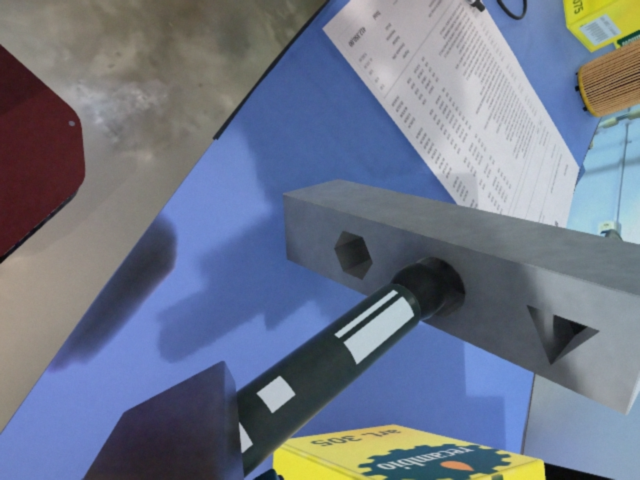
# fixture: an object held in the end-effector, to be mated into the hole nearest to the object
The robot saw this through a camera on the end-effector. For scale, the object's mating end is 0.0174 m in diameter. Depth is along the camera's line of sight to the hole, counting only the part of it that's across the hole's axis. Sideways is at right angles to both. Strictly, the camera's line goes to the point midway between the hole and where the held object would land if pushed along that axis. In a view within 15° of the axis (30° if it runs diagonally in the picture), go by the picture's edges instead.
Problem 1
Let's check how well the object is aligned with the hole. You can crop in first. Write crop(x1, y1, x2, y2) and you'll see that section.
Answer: crop(250, 190, 490, 430)
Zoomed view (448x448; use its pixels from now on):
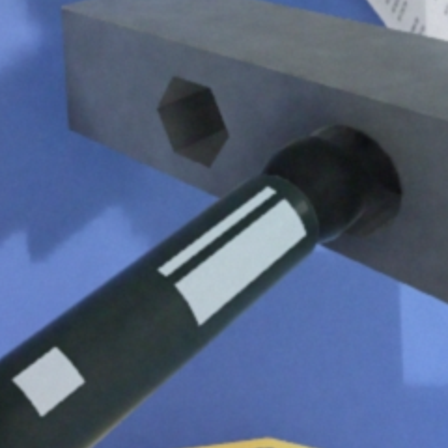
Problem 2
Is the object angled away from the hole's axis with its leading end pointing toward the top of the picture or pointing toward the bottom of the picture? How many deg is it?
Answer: up, 6 degrees
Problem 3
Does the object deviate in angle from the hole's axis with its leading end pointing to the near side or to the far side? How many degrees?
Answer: near side, 5 degrees
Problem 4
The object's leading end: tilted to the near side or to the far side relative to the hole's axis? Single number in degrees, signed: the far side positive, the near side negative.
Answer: -5
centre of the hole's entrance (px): (346, 181)
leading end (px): (328, 175)
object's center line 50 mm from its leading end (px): (127, 337)
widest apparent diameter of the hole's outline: 121 px
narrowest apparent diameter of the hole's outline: 91 px
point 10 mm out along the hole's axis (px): (314, 201)
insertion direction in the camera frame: [0.73, -0.27, 0.62]
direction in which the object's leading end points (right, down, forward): [0.71, -0.39, 0.58]
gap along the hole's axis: 3.6 mm
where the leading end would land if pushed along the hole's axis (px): (340, 169)
